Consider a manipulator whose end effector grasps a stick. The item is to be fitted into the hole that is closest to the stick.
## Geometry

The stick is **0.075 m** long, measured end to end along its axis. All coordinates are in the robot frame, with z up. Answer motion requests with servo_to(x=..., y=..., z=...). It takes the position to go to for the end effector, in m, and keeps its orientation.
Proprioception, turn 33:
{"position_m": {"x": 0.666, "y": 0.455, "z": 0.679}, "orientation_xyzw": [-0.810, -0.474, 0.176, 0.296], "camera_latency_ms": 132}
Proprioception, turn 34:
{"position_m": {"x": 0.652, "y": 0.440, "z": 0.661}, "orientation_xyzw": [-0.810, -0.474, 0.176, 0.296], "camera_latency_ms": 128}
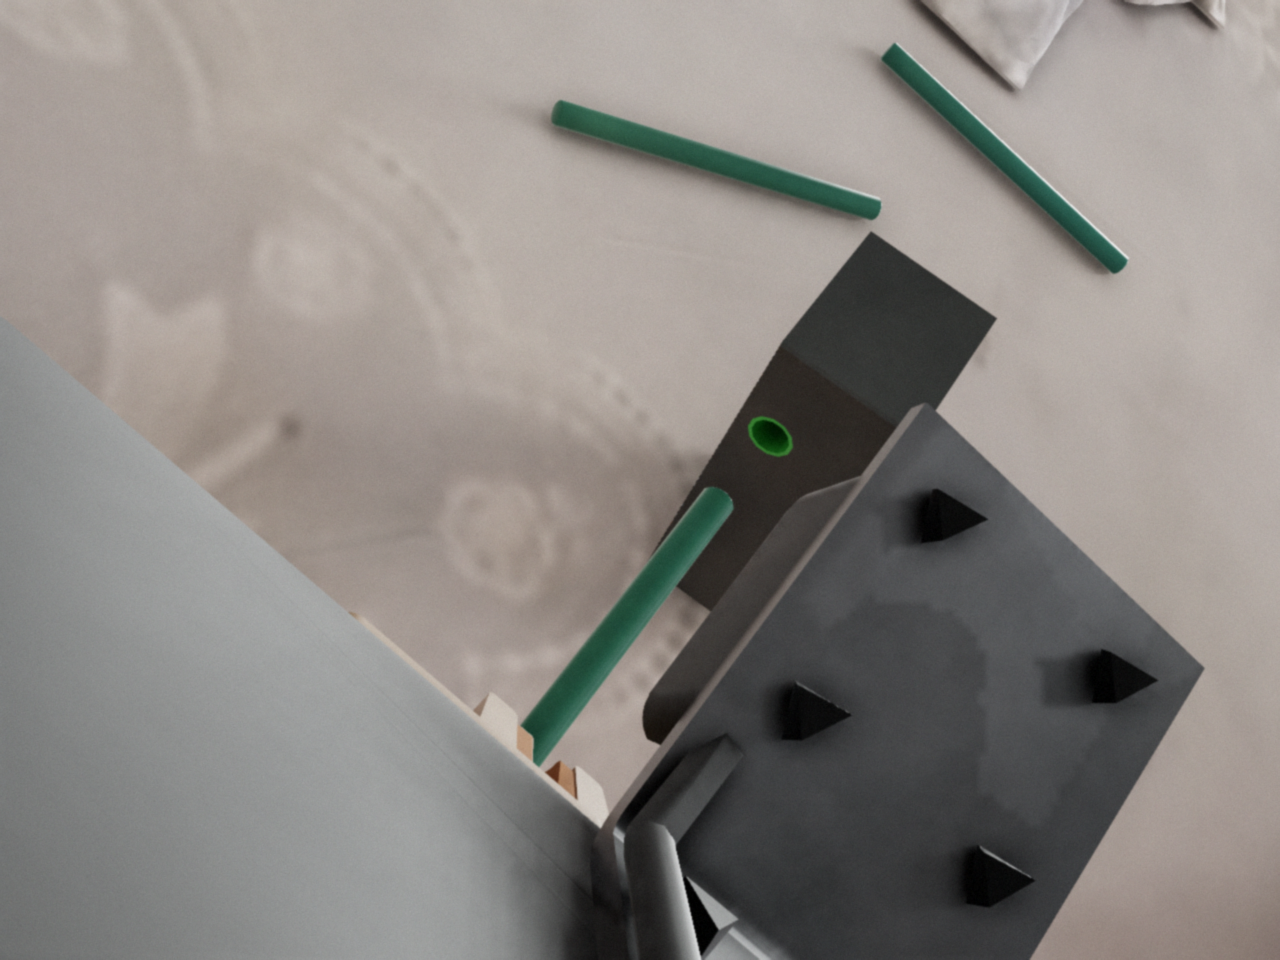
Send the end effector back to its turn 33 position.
servo_to(x=0.666, y=0.455, z=0.679)
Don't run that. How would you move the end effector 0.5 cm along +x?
servo_to(x=0.657, y=0.440, z=0.661)
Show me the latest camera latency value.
128 ms
